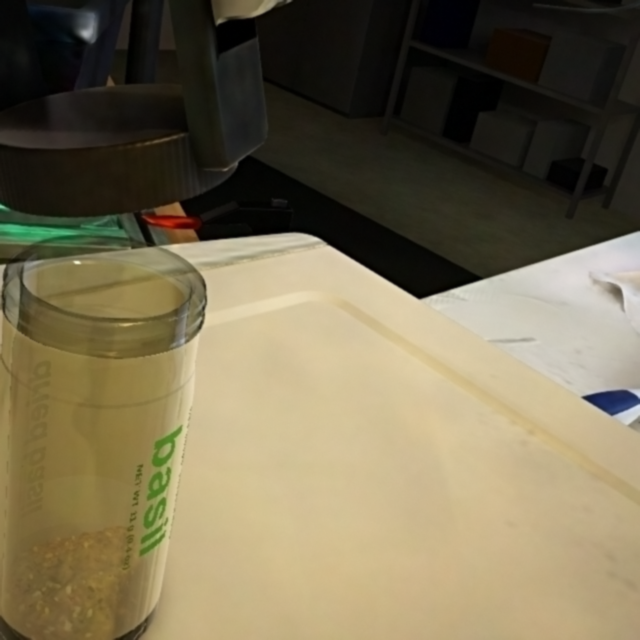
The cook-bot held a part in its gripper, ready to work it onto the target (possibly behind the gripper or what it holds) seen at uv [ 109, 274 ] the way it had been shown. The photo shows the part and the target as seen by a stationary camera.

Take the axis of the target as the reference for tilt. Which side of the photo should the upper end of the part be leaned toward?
The right.
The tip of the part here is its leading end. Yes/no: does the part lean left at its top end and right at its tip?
yes
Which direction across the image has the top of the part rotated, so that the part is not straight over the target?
Left
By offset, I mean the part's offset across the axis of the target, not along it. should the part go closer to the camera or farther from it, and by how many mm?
farther from the camera, 3.3 mm
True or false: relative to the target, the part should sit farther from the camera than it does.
True
